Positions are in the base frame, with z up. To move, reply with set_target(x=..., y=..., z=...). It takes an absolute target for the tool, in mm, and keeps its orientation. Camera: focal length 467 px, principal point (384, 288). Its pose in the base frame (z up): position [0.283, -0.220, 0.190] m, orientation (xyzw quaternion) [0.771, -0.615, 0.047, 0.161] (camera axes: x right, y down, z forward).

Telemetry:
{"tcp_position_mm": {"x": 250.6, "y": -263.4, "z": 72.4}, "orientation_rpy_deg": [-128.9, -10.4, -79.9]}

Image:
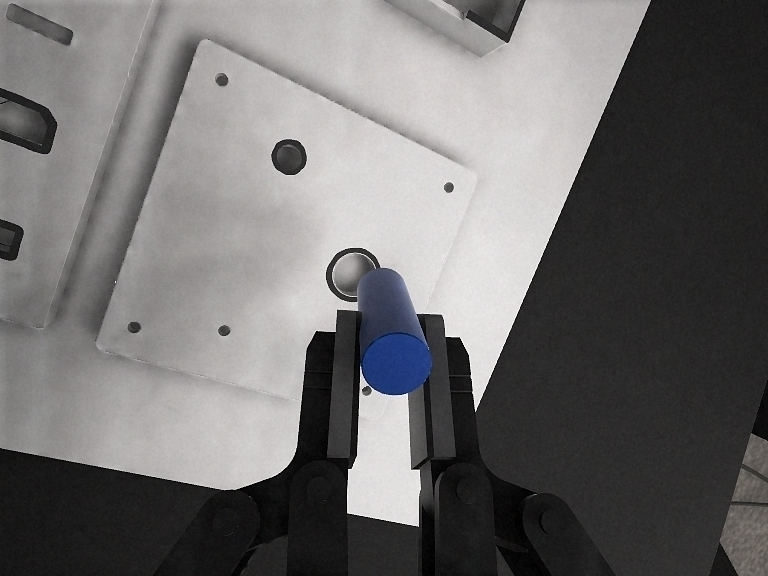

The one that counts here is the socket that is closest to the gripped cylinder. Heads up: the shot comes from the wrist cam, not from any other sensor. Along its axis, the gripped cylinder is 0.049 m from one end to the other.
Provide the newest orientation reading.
[-128.9, -10.4, -79.9]

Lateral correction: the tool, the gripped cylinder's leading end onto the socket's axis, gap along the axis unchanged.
set_target(x=250.0, y=-261.6, z=72.4)

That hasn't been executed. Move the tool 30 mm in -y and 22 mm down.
set_target(x=250.6, y=-293.4, z=50.4)
